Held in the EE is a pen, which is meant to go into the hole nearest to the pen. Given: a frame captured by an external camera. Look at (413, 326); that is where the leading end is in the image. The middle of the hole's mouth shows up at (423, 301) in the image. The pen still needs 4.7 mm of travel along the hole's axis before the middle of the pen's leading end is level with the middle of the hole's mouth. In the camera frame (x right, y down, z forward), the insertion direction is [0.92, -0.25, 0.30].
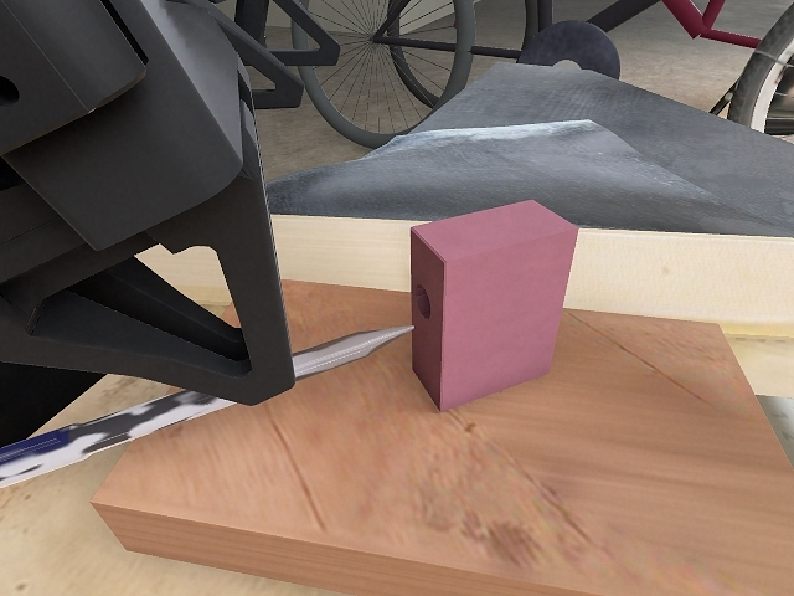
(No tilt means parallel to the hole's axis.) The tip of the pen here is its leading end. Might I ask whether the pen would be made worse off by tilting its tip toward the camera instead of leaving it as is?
Yes

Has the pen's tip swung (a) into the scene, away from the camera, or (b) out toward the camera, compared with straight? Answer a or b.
b

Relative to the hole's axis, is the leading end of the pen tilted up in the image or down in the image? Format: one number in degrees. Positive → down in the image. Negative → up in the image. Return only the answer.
-2.8

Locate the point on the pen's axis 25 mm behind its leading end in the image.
(332, 354)

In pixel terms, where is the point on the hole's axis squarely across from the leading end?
(408, 305)

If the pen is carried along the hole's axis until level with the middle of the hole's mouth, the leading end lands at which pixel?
(428, 322)
